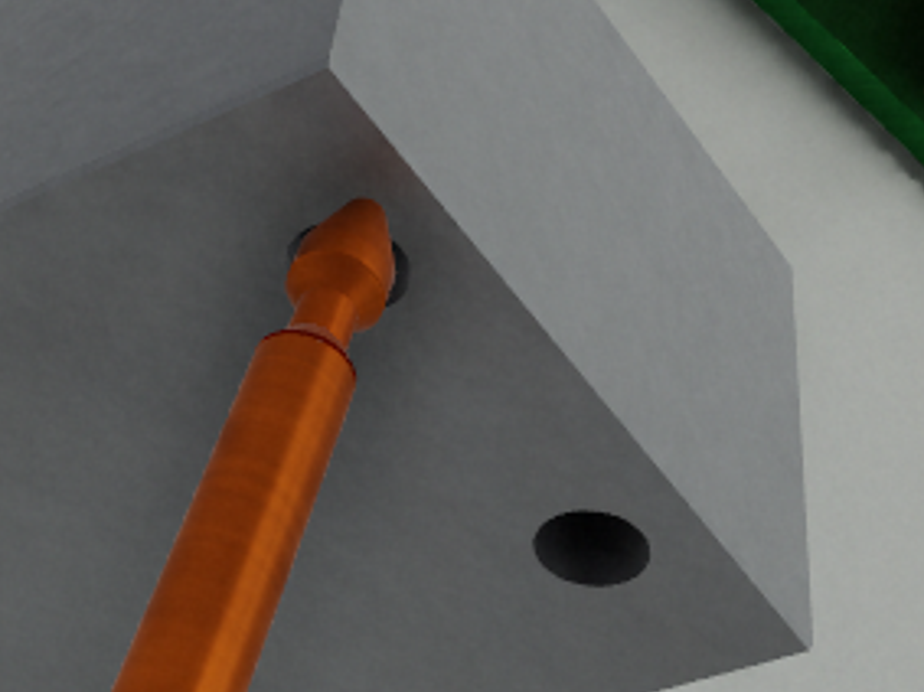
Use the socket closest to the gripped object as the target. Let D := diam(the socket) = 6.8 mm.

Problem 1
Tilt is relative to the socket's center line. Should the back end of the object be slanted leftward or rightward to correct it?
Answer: It should be slanted rightward.
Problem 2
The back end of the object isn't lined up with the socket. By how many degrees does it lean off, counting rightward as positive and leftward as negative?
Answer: -7°
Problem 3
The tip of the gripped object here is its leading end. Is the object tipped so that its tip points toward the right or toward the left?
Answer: Its tip points toward the right.
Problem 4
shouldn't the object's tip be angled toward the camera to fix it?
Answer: yes
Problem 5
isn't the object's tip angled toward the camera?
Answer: no
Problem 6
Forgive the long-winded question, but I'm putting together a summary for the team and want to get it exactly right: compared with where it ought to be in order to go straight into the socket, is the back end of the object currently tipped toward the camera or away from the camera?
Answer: Toward
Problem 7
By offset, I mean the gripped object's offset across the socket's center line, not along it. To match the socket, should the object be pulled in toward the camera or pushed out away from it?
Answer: Pushed out
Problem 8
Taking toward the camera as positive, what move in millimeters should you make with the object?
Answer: -6.1 mm
